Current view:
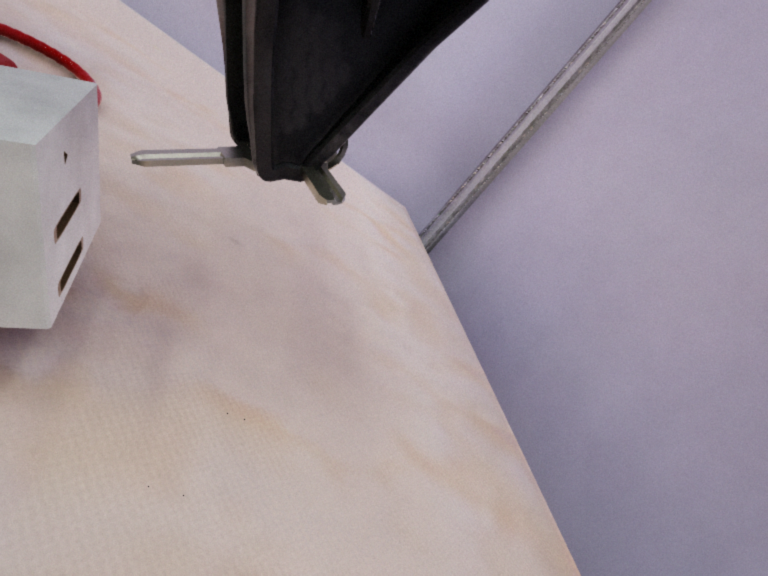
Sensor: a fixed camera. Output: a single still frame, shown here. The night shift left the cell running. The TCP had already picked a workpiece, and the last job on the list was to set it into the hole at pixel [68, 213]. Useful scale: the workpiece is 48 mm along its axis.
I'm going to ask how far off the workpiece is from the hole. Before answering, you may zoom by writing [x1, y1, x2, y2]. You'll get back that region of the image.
[0, 0, 470, 470]
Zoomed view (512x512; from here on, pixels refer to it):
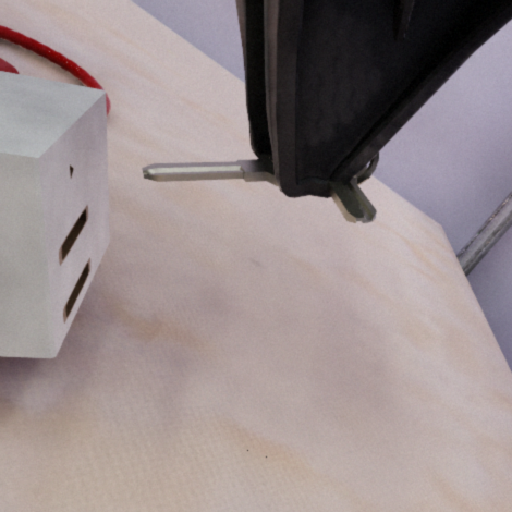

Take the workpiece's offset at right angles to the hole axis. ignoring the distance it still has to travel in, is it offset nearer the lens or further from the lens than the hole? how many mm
further from the lens, 3 mm

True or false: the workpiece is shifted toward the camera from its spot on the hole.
False

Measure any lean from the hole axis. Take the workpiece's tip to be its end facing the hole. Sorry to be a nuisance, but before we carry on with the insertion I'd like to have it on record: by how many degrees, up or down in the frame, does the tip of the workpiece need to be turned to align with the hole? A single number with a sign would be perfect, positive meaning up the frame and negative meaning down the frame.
+11°

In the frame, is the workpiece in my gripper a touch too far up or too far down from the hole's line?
up

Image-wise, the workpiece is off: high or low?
High

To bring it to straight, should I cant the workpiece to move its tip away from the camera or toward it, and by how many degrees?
Tip away from the camera, 8°

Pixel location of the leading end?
(143, 173)

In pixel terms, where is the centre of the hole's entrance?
(74, 232)

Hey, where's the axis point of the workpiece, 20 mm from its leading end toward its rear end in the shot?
(249, 170)

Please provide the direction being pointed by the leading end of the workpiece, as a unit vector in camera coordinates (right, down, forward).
[-0.89, 0.14, -0.44]

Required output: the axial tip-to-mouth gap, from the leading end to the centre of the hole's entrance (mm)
10

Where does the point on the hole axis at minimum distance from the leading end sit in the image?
(136, 239)

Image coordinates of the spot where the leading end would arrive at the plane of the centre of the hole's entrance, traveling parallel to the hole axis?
(82, 164)
